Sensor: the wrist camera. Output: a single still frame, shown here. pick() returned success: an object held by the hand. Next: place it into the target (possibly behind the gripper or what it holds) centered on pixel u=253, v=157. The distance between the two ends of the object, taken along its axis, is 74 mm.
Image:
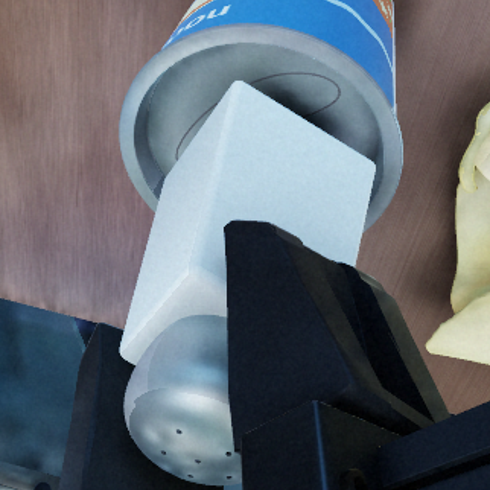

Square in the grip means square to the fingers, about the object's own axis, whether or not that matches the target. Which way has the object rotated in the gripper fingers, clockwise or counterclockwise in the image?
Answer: Counterclockwise
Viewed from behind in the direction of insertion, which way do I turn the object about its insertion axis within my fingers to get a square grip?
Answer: Clockwise
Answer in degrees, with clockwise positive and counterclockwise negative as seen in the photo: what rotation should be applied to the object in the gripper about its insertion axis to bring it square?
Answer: +9.8°
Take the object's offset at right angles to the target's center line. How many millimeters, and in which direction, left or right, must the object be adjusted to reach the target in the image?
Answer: 3.5 mm, left
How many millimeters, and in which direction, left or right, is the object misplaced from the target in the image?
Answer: 3.5 mm, right
